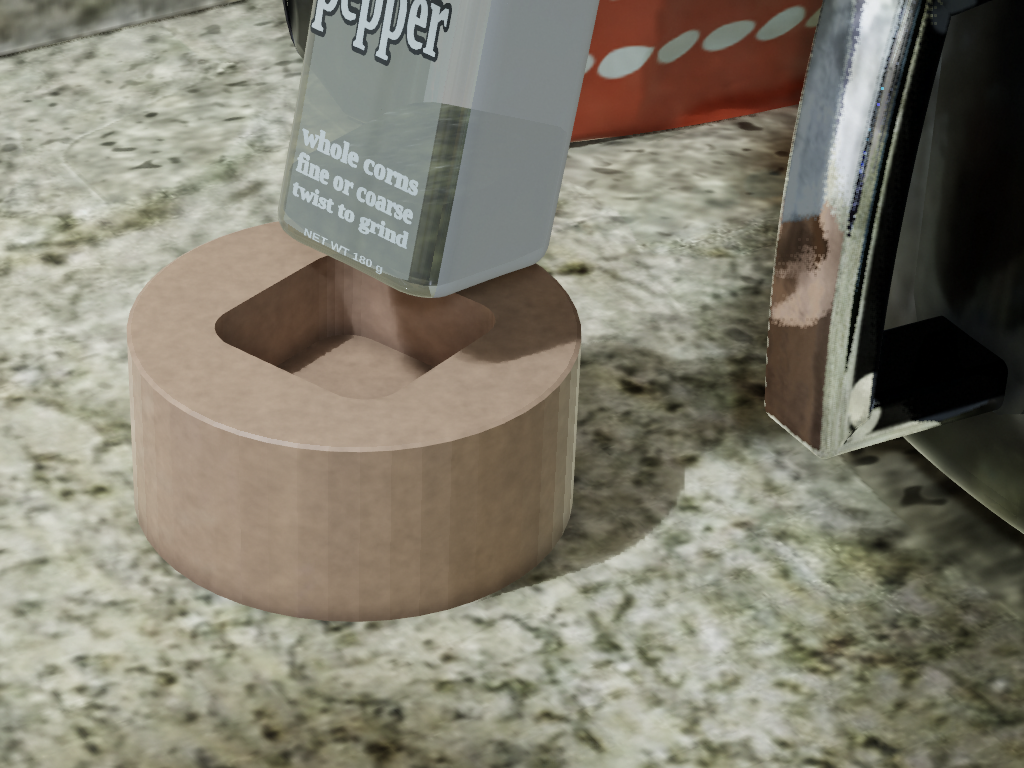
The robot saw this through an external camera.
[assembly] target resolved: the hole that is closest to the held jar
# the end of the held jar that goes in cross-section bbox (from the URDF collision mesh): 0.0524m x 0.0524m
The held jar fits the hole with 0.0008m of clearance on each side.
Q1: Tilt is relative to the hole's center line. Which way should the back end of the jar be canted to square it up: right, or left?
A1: It should be canted left.
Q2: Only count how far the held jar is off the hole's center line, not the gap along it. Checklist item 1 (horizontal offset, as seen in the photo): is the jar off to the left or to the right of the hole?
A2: Right
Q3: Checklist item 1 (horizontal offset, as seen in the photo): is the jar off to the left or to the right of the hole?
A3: Right
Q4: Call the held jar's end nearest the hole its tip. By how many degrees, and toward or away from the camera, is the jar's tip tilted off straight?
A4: 6 degrees, toward the camera.
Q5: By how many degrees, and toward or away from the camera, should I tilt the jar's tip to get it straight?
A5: 6 degrees, away from the camera.
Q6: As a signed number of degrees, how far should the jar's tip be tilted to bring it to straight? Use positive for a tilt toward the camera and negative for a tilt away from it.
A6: -6°
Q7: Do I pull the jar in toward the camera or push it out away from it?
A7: Pull it in toward the camera, 6.0 mm.
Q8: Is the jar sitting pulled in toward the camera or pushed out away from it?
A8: Pushed out away from the camera, 6.0 mm.
